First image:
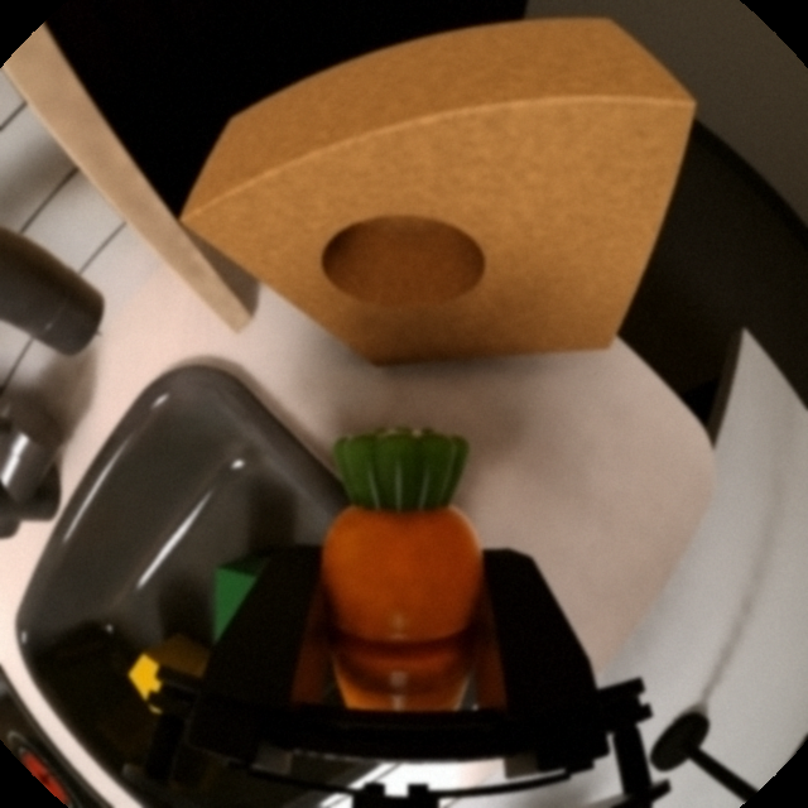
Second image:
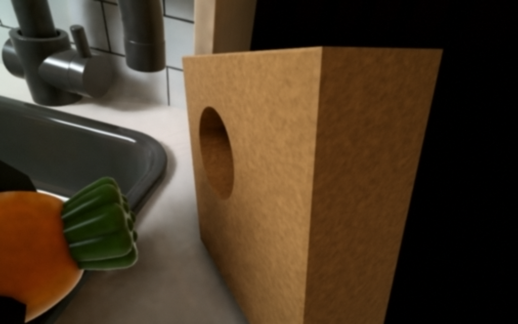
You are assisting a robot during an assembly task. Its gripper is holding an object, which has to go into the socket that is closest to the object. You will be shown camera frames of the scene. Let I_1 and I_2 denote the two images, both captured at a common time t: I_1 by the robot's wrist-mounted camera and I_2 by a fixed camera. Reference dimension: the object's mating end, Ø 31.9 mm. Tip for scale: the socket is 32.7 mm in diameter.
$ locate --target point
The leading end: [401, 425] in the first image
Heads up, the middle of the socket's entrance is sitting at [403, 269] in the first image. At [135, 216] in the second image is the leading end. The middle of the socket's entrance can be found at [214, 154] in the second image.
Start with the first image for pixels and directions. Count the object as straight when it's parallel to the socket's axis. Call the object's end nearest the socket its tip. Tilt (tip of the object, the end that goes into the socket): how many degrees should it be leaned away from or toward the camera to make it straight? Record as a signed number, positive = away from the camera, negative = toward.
4°

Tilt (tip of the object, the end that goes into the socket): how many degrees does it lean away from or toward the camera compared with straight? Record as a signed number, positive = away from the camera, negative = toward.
-4°

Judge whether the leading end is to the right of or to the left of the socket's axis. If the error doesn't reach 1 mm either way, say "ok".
ok

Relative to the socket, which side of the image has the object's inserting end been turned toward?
Left

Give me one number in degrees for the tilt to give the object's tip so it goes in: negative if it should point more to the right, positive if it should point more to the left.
-2°

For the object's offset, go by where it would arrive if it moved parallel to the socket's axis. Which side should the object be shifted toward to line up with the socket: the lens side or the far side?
the lens side
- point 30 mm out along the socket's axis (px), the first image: [398, 417]
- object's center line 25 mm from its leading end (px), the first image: [401, 532]
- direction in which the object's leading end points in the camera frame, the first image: [-0.01, -0.99, 0.16]
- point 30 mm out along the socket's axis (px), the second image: [118, 171]
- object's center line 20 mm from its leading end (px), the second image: [68, 237]
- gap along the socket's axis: 28 mm
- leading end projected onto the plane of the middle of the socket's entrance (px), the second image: [211, 196]
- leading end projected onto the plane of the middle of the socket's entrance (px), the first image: [404, 316]
